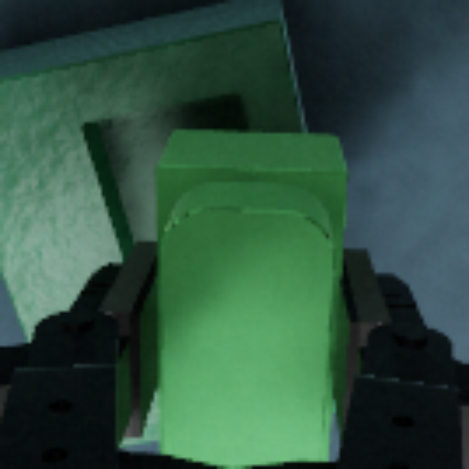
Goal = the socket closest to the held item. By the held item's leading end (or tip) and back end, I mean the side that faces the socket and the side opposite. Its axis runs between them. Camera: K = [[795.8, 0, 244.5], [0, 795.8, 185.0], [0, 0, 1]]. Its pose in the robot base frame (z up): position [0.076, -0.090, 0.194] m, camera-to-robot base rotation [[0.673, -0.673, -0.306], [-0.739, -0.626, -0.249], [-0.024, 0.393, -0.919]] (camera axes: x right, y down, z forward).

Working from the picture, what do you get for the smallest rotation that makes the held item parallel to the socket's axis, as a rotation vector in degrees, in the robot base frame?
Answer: [3, -2, 0]

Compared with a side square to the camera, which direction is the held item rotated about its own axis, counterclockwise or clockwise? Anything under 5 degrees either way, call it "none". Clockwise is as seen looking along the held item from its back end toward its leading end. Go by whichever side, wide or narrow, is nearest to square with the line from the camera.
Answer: none

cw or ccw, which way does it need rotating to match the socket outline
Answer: ccw

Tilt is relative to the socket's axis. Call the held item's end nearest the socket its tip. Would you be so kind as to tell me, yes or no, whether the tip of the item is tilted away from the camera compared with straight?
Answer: Yes

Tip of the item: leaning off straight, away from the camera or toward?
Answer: Away

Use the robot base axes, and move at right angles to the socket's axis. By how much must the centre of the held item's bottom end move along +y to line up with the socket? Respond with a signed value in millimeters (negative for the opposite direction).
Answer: 8.3

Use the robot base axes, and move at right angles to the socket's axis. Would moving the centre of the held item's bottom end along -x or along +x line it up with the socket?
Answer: -x

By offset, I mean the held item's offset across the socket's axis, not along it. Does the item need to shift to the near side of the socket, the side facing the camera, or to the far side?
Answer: far

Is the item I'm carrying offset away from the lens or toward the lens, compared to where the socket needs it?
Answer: It's offset toward the lens.
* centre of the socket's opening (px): (196, 245)
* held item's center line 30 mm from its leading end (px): (245, 361)
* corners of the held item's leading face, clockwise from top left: (172, 129), (339, 134), (320, 417), (173, 411)
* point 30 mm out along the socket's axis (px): (184, 317)
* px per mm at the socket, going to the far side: 3.9
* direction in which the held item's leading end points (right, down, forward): [0.04, -0.33, 0.94]
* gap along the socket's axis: 18.9 mm
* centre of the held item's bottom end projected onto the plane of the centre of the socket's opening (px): (252, 240)
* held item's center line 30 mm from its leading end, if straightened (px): (247, 371)
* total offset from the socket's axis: 12.7 mm
